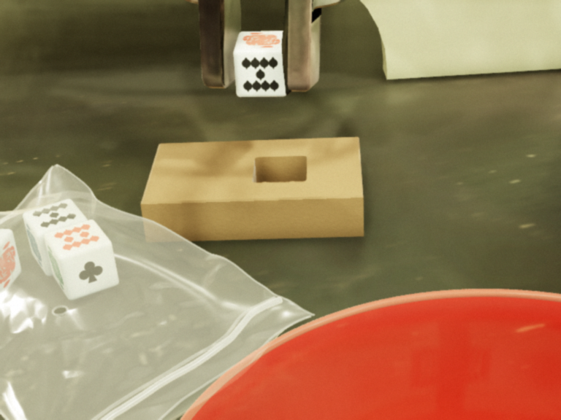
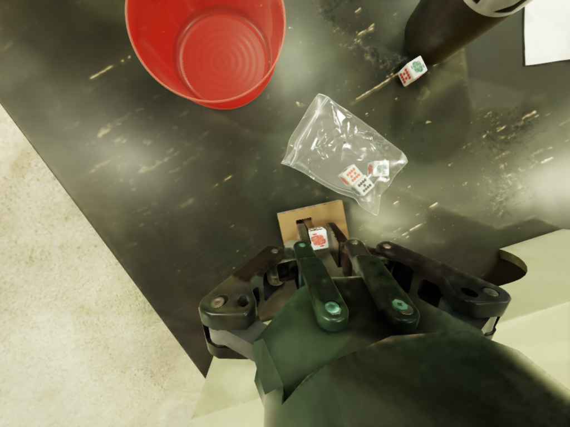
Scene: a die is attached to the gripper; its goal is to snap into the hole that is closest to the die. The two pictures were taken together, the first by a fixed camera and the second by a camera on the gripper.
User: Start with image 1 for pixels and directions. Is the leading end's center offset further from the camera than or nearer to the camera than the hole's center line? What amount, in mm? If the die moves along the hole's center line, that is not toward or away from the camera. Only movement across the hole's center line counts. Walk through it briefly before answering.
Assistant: Image 1: leading end at [264, 87], hole at [280, 169]
Image 2: leading end at [315, 236], hole at [305, 226]
Let g be the gap along the axis, d the offset away from image 1's camera, and s the offset to the right in image 1
s ≈ -3.3 mm
In image 1 it looks 26.0 mm out along the axis: 0.88 g + 0.48 d = 26.0
In image 2 it looks 11.9 mm out along the axis: 0.23 g + 0.89 d - 0.39 s = 11.9
Solving: g = 26.8 mm, d = 5.0 mm
Answer: Further, 5.0 mm
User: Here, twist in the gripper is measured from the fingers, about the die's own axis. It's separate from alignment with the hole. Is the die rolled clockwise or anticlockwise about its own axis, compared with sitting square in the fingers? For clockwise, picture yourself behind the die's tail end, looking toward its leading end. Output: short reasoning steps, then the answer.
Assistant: Across its leading end, its midline runs from [239, 87] to [289, 86]
Square in the fingers, that would run from [239, 85] to [288, 88]
So it's rolled about 8° anticlockwise
Answer: Anticlockwise
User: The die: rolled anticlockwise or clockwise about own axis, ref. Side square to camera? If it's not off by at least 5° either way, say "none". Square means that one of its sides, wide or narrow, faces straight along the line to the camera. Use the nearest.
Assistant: Clockwise
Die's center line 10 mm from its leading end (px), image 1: [262, 57]
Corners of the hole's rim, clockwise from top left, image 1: [254, 157], [307, 155], [306, 181], [251, 183]
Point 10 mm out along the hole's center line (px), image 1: [278, 141]
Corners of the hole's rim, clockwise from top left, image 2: [295, 220], [312, 216], [315, 233], [299, 236]
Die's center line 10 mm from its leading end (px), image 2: [317, 238]
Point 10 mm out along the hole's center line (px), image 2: [307, 228]
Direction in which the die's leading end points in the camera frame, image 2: [-0.04, -0.08, 1.00]
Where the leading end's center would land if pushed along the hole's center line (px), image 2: [310, 230]
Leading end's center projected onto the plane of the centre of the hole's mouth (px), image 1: [269, 162]
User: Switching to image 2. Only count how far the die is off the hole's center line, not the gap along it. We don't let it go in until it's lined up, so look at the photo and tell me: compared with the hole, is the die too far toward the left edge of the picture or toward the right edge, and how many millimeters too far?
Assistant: Toward the right edge, 4.6 mm
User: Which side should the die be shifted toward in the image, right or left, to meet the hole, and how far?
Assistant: Left, 4.6 mm
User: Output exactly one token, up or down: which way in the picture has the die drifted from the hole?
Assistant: down
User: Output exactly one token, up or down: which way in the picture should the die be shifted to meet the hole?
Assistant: up
